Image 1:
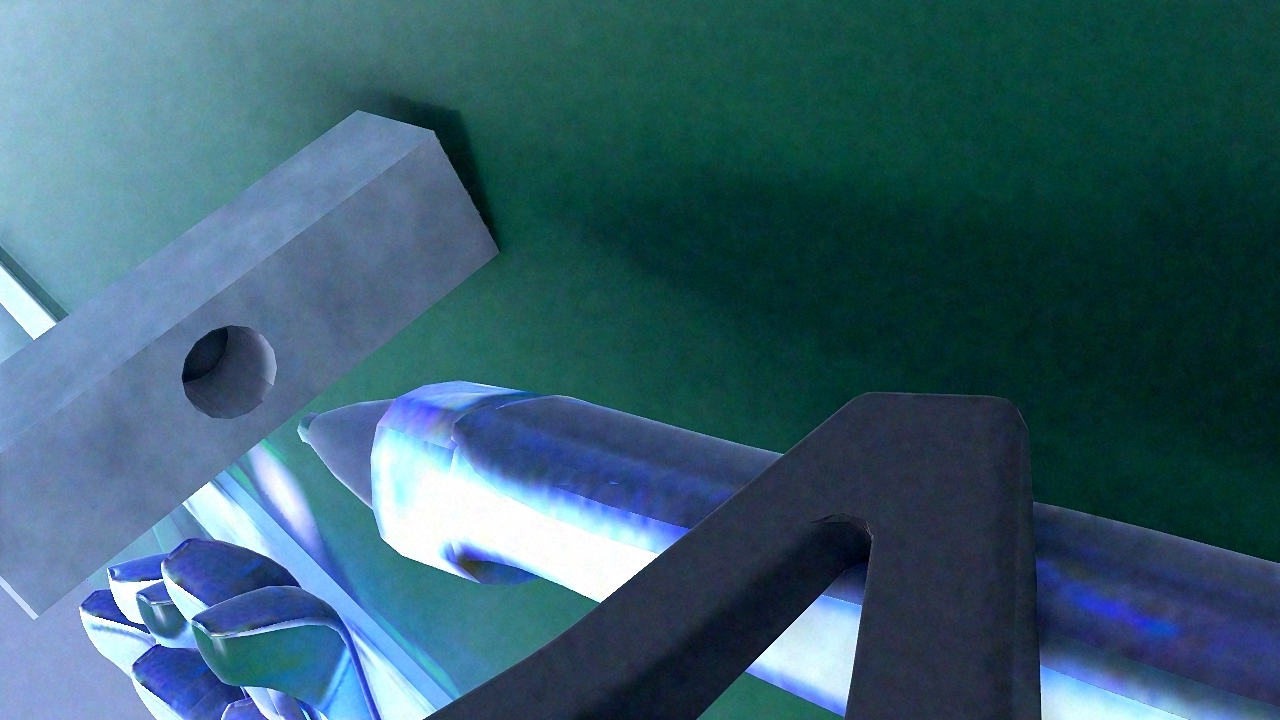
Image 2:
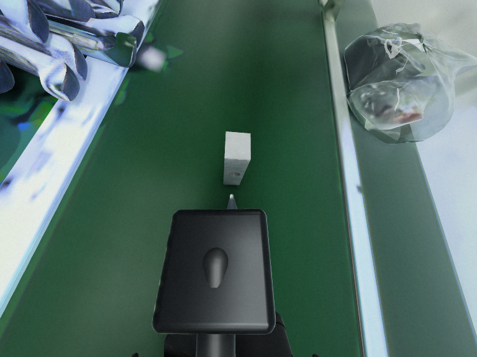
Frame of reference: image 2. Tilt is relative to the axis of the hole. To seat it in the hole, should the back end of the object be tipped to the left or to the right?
left

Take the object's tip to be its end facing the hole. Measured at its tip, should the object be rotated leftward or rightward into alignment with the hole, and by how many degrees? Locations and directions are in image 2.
Rightward, 3°

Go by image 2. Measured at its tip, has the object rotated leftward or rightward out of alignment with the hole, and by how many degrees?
Leftward, 3°

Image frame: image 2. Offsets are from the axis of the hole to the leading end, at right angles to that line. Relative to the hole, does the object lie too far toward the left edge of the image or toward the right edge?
It lies too far toward the left edge.

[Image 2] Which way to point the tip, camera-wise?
Away from the camera.

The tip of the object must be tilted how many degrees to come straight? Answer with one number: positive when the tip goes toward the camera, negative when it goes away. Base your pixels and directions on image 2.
-9°
